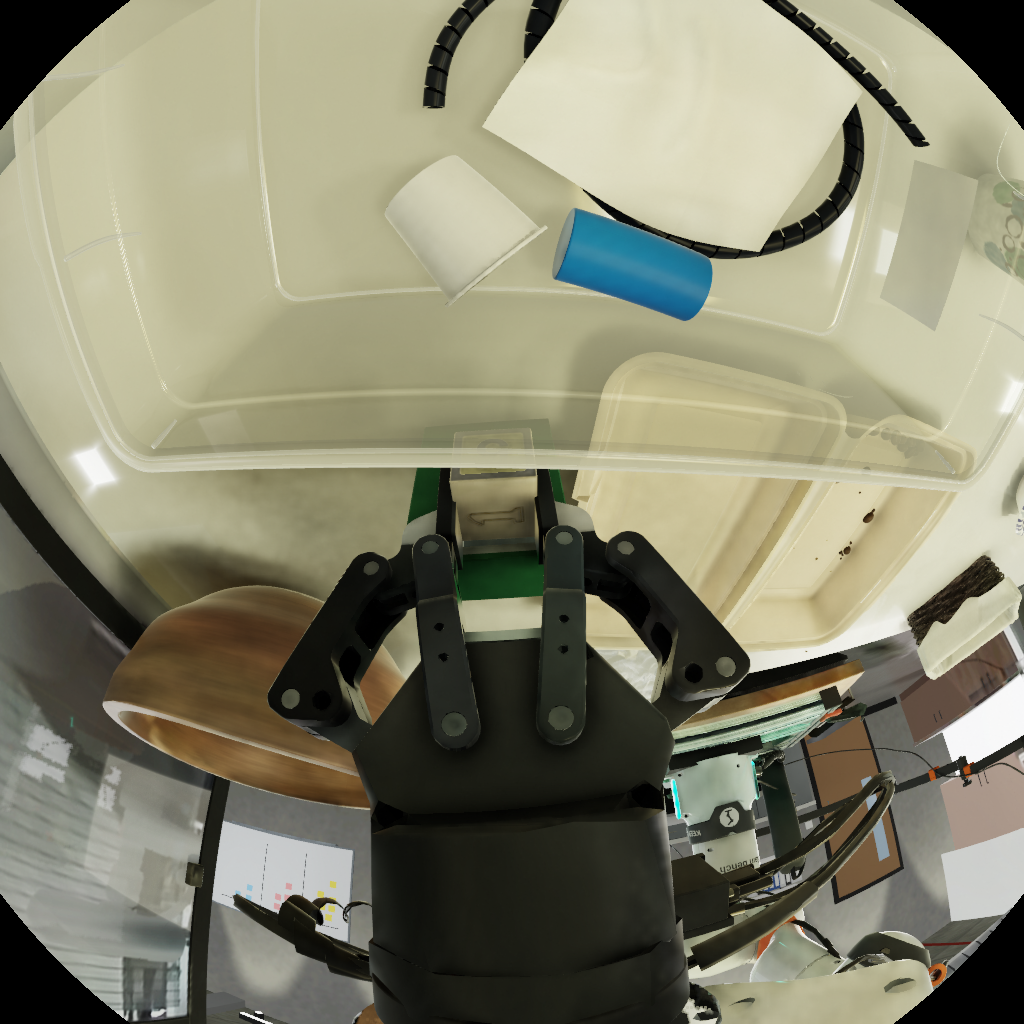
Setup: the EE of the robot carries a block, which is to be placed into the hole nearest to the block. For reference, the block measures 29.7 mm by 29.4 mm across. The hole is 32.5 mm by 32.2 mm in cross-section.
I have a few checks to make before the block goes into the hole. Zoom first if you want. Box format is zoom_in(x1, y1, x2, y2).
zoom_in(430, 430, 580, 580)
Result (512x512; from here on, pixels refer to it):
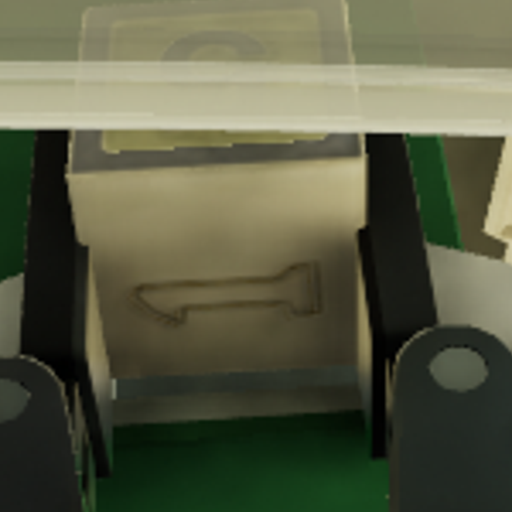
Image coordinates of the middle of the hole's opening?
[230, 290]
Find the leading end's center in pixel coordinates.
[231, 281]
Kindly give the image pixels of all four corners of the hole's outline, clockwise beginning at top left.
[102, 209], [352, 192], [376, 382], [91, 400]
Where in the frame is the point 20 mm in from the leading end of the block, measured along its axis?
[220, 150]
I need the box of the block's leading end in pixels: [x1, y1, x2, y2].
[102, 190, 366, 382]
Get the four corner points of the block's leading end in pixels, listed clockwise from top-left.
[112, 204], [347, 190], [366, 368], [102, 382]
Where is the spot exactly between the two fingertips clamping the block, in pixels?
[220, 149]
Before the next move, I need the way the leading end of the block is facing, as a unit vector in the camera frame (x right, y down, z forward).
[0.04, 0.71, 0.70]
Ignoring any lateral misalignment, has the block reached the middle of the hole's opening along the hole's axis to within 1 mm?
No
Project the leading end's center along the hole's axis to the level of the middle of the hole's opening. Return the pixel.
[233, 300]
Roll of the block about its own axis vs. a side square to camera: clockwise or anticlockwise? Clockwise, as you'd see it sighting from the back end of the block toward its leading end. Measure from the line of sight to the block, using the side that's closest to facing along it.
Clockwise
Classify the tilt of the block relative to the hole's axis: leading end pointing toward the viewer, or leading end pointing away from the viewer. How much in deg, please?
Away, 0.6°
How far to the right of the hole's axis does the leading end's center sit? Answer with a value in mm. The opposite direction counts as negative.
0.3
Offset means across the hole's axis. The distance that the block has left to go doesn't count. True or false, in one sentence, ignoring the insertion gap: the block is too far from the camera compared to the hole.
False, it is not too far from the camera.
